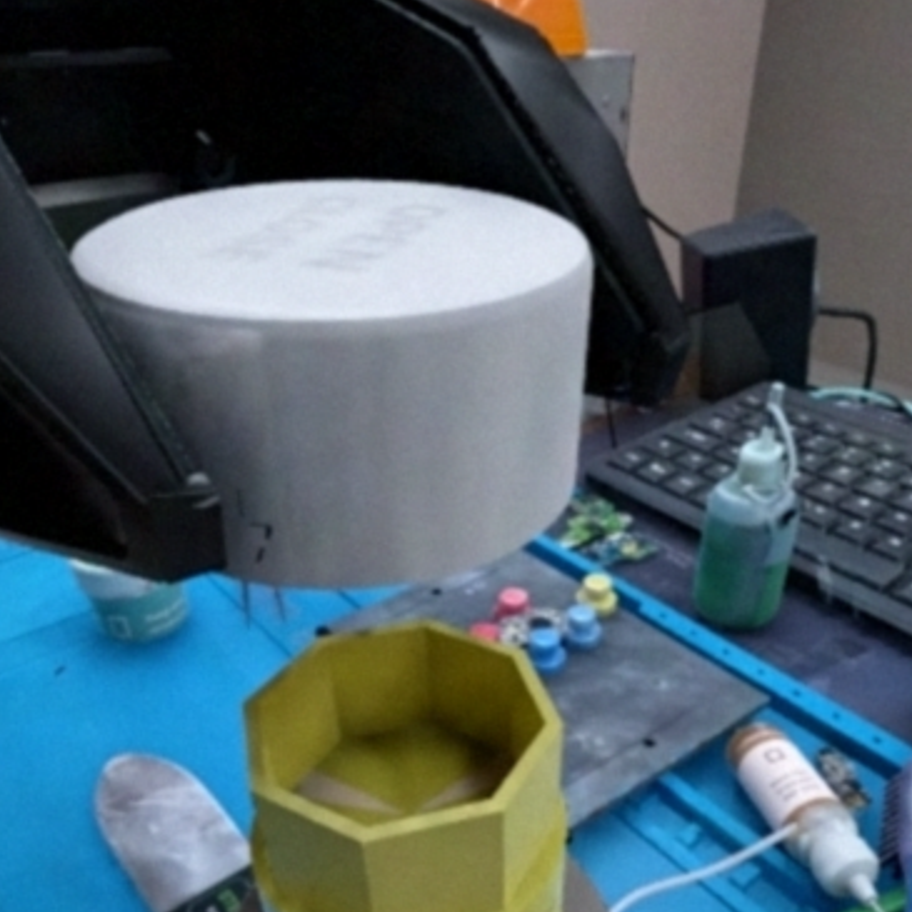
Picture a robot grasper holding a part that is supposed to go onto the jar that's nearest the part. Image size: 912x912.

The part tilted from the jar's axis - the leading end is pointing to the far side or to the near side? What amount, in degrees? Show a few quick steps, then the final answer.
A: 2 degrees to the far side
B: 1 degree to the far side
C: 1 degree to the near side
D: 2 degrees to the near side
If it were straight, the part would be seen about 65° from end-on
It's seen about 63° from end-on
Its rear end leans 65 - 63 = 2° to the near side, so its leading end points to the far side
=> A
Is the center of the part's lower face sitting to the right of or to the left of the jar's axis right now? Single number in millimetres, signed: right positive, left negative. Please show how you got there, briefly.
Leading end at (359, 465), jar at (400, 712)
Gap along the axis ≈ 23.7 mm
Pushed straight on, it lands at (384, 690)
Its miss has a component of 13.7 px left
Scale that way ≈ 10.56 px/mm
Offset = 13.7 / 10.56 = 1.3 mm
=> -1.3
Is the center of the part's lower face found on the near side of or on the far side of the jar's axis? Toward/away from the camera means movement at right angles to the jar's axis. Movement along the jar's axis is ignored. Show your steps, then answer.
Leading end at (359, 465), jar at (400, 712)
Gap along the axis ≈ 23.7 mm
Pushed straight on, it lands at (384, 690)
Its miss has a component of 23.7 px to the far side
Scale that way ≈ 6.86 px/mm
Offset = 23.7 / 6.86 = 3.5 mm
=> Far side
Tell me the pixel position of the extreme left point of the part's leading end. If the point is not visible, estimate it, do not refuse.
(134, 479)
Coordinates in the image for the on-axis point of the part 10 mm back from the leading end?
(347, 341)
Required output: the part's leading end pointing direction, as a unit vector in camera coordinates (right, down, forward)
[-0.02, 0.78, 0.63]
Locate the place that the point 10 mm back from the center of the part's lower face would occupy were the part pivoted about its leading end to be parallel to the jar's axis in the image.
(345, 339)
